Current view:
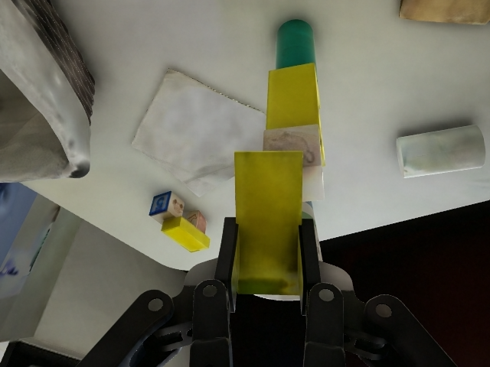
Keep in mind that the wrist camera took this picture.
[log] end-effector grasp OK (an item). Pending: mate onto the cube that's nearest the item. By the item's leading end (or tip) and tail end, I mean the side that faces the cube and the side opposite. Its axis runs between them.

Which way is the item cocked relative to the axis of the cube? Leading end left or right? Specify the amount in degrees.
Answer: left, 1 degree

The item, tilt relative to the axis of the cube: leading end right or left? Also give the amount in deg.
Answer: left, 1 degree

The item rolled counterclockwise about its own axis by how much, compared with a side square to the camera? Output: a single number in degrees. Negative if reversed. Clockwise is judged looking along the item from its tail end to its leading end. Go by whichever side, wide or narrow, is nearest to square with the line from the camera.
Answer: 2

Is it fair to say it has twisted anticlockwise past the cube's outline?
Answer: No

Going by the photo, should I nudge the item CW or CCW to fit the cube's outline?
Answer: Nudge it 9° CCW.

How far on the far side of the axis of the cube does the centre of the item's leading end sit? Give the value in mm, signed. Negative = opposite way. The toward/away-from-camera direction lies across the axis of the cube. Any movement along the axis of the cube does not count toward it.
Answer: -2.3

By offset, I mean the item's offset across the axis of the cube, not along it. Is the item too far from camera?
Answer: No

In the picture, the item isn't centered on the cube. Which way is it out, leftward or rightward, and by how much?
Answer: Leftward, 12.2 mm

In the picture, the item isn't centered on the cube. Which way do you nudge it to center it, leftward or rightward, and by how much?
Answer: Rightward, 12.2 mm

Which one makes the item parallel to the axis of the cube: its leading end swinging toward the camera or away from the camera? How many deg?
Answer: toward, 14 degrees

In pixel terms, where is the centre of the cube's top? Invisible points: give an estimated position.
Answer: [294, 186]

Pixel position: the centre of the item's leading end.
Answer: [269, 204]

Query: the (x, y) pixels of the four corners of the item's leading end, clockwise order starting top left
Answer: [234, 151], [302, 150], [297, 248], [242, 247]

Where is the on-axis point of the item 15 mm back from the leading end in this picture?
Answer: [268, 226]

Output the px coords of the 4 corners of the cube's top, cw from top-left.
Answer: [260, 170], [322, 164], [325, 200], [270, 204]

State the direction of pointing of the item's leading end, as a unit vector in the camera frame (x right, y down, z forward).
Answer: [0.07, -0.61, 0.79]

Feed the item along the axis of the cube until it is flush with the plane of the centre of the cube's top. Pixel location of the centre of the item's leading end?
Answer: [269, 183]

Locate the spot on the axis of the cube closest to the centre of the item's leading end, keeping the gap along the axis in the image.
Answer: [294, 207]
